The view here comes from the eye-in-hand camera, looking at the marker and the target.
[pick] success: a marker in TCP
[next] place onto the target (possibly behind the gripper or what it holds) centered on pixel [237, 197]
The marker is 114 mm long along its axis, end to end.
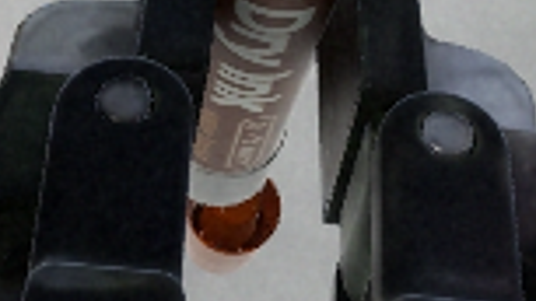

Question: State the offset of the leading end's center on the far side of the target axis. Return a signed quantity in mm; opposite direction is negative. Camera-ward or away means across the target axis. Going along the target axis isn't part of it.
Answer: -4.1
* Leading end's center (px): [218, 152]
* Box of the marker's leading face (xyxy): [162, 99, 273, 207]
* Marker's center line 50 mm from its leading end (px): [255, 34]
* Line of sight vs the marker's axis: 18°
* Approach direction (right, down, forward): [-0.18, 0.50, 0.85]
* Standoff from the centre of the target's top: 32.7 mm
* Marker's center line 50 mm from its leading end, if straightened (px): [257, 30]
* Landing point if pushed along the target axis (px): [200, 208]
